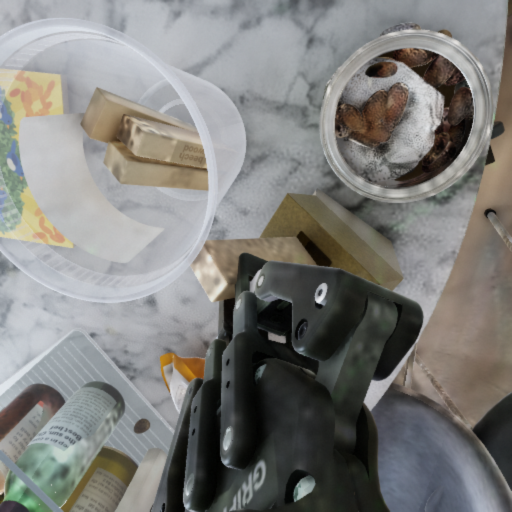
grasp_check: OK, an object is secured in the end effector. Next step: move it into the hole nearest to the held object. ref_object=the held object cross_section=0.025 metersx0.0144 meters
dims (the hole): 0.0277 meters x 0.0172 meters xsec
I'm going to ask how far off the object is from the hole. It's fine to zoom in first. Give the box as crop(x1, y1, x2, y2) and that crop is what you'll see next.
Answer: crop(210, 170, 390, 350)
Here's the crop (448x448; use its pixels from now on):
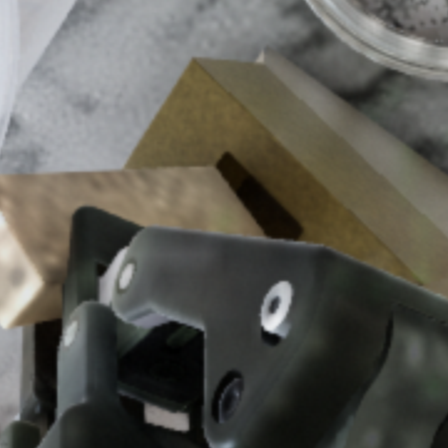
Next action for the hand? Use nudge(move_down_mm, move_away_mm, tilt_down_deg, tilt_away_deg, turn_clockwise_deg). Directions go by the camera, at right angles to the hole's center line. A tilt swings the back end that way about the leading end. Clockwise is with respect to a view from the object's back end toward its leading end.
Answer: nudge(-1.8, -2.2, 0, 0, -8)
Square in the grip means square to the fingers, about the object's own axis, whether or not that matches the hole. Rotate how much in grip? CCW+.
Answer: +9°
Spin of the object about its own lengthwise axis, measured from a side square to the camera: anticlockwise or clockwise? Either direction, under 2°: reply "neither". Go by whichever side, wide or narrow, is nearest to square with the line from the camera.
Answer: anticlockwise
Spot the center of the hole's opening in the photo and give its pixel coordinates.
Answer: (244, 215)
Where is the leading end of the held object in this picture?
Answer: (226, 225)
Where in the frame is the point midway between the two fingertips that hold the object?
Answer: (101, 266)
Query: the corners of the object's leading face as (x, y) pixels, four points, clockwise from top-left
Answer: (215, 164), (277, 248), (237, 287), (178, 204)
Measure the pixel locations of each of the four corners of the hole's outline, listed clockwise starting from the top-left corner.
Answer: (226, 149), (305, 229), (263, 283), (189, 203)
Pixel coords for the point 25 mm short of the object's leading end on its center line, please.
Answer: (159, 233)
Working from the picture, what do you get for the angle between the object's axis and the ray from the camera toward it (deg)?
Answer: 35
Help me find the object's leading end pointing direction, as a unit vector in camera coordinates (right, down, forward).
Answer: [0.65, -0.06, 0.76]
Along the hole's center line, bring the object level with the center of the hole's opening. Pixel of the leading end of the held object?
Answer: (237, 224)
